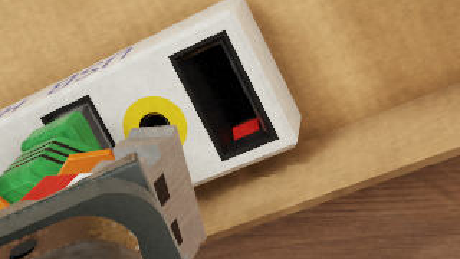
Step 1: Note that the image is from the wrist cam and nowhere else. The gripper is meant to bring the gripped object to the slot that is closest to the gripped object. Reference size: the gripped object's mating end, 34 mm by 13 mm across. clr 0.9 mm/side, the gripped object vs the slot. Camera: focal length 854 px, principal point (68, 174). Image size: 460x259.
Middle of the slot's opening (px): (223, 97)
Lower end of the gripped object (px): (172, 180)
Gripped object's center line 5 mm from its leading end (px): (165, 189)
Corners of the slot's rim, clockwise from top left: (175, 59), (222, 36), (271, 136), (224, 155)
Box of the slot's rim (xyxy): [175, 36, 271, 155]
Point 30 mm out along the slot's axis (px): (211, 126)
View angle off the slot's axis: 19.2°
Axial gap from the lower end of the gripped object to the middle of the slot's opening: 78 mm
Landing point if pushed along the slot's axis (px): (214, 92)

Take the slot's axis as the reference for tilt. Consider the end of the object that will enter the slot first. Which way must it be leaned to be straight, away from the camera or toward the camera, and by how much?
Away from the camera, 10.6°

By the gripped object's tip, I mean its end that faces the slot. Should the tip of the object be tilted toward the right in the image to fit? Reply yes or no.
no

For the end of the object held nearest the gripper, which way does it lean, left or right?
left

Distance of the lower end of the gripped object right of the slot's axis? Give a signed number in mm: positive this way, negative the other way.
-4

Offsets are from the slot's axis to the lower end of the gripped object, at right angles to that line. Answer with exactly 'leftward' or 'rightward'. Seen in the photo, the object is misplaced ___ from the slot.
leftward

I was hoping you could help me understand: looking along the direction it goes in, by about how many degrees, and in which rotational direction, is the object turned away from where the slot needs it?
13.9° clockwise

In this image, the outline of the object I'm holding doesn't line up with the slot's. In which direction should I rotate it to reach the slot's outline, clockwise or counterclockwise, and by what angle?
Counterclockwise, 13.9°.
